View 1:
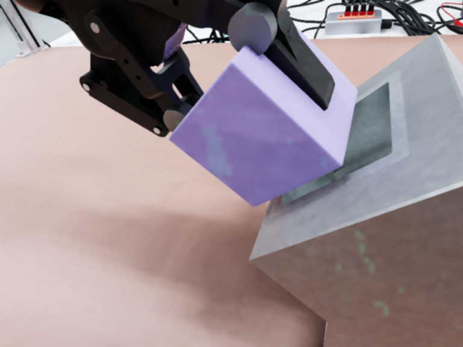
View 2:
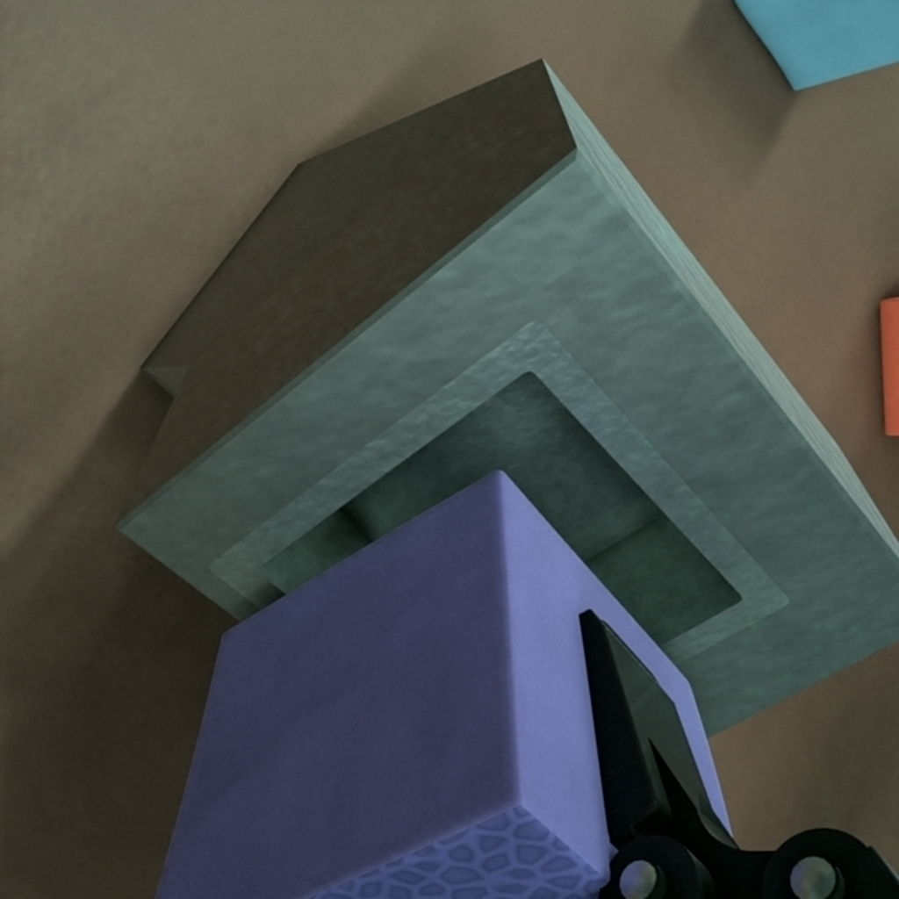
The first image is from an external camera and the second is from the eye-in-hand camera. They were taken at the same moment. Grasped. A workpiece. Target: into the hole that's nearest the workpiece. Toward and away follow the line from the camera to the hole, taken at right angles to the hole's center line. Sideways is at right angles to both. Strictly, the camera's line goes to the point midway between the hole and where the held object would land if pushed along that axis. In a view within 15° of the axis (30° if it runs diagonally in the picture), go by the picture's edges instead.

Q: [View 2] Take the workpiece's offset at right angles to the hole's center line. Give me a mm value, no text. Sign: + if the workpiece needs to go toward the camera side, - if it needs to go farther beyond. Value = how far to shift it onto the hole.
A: 11

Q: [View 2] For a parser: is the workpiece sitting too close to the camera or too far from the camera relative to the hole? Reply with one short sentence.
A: It is too far from the camera.

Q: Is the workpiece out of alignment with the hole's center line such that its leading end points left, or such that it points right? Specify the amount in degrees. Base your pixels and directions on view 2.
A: 0°

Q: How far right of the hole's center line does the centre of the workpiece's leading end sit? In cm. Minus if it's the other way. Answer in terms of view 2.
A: -0.8

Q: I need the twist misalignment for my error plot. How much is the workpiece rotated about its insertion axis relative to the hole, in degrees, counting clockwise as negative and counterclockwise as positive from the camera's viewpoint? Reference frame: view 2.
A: -4°

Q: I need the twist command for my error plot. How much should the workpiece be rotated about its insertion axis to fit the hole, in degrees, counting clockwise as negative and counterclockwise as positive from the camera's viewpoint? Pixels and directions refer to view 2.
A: 4°

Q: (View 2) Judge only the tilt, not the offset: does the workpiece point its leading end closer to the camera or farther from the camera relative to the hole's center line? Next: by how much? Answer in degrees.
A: closer, 1°
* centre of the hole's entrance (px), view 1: (333, 144)
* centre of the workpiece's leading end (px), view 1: (304, 151)
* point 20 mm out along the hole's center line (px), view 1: (308, 119)
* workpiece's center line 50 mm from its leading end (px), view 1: (236, 88)
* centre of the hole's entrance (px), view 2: (502, 584)
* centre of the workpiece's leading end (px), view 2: (460, 657)
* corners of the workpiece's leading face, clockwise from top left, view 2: (219, 631), (499, 464), (691, 682), (431, 803)
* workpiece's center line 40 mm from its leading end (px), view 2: (462, 862)
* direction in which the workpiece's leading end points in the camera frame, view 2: [0.00, -0.56, 0.83]
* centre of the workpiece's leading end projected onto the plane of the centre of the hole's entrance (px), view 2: (460, 629)
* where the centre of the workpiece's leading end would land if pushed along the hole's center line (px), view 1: (313, 160)

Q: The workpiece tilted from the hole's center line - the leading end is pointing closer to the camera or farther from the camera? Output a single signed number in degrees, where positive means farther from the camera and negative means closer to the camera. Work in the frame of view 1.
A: 0
